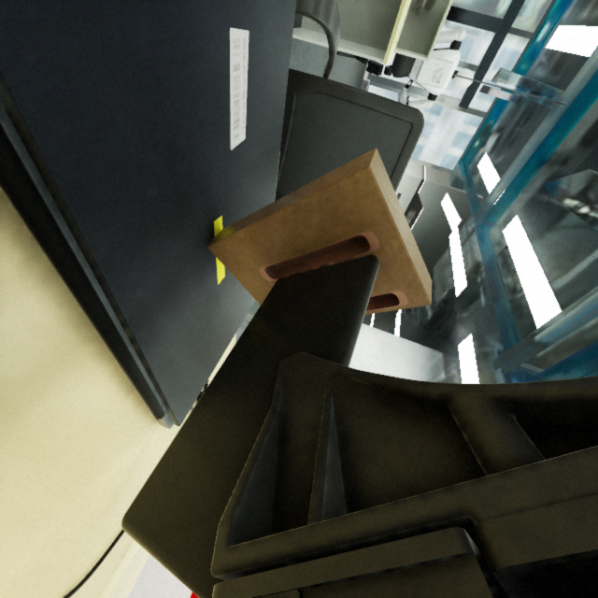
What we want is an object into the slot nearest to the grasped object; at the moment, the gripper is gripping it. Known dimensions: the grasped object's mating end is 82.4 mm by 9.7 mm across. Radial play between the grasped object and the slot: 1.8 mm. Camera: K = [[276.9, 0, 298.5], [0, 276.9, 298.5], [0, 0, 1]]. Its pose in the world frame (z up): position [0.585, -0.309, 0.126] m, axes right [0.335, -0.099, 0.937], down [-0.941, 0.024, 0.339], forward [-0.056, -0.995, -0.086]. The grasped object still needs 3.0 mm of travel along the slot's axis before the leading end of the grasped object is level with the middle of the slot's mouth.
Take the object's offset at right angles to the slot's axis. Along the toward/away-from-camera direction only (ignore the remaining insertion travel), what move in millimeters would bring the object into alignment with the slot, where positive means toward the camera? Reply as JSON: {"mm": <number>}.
{"mm": 2}

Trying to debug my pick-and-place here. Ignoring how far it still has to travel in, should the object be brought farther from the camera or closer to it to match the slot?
Closer

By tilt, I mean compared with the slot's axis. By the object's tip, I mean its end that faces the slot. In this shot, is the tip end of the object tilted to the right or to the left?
It's tilted to the right.

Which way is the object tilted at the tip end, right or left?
Right

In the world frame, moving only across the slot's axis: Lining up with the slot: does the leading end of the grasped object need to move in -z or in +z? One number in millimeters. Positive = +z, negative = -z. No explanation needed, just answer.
-11

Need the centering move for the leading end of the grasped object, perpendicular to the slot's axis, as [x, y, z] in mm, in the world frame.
[1.7, 1.9, -10.6]

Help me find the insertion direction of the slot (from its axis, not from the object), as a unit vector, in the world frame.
[0.74, -0.67, 0.00]

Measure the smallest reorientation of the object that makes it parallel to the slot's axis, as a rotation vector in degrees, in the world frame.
[2, 3, 1]

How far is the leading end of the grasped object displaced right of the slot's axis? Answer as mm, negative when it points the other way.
+11

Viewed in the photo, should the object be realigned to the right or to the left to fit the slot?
Left

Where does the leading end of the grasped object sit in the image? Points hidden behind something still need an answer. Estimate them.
[323, 270]

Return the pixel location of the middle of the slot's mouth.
[311, 260]

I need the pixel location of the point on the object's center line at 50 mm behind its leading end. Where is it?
[296, 323]

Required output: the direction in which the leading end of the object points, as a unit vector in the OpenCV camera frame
[0.37, -0.68, 0.63]

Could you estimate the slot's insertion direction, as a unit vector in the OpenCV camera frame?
[0.32, -0.72, 0.62]

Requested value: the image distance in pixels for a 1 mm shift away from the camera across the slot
1.1

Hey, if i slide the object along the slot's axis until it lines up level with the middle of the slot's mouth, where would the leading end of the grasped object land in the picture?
[324, 267]

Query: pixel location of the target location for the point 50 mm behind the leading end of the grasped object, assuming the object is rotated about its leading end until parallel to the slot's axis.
[301, 326]
